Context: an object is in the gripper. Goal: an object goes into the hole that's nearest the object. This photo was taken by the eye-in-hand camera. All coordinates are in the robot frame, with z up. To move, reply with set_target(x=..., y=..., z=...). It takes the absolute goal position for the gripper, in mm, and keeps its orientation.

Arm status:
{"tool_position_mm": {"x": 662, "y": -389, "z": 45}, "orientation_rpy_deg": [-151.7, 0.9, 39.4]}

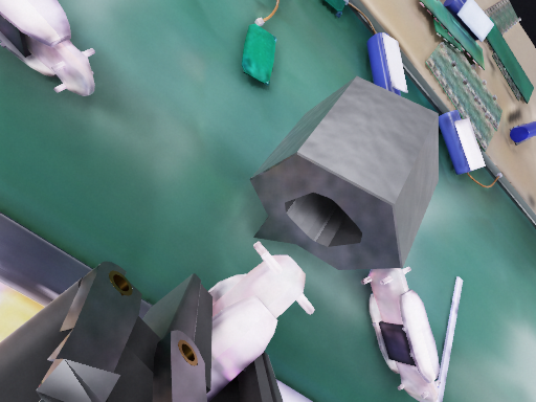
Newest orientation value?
[-151.7, 0.9, 39.4]
